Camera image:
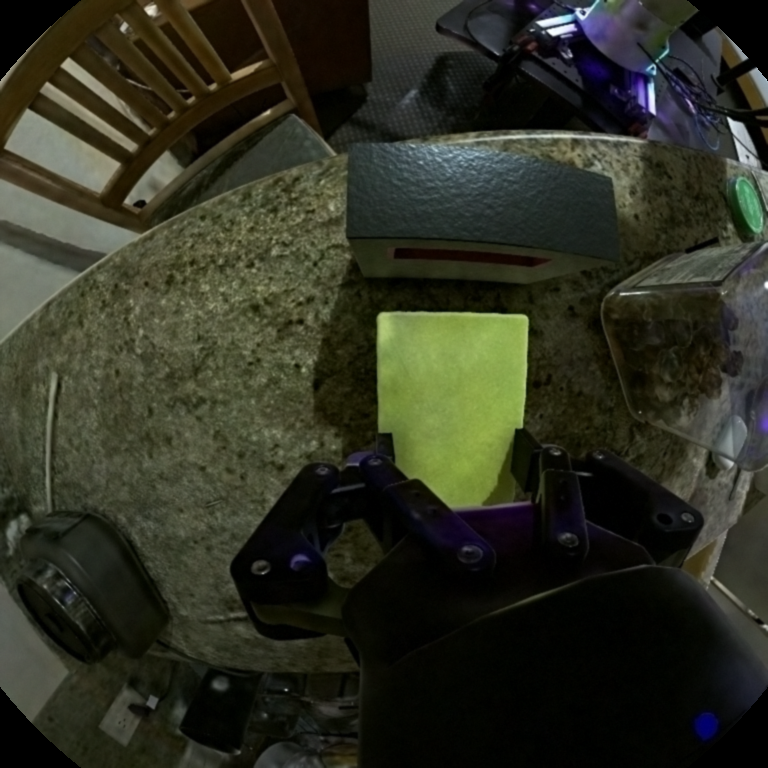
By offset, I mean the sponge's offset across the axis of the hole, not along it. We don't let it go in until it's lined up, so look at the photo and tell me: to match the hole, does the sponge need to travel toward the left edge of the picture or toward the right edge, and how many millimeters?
Toward the right edge, 9.4 mm
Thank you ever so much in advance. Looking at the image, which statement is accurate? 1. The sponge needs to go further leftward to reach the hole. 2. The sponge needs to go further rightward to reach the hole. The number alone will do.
2
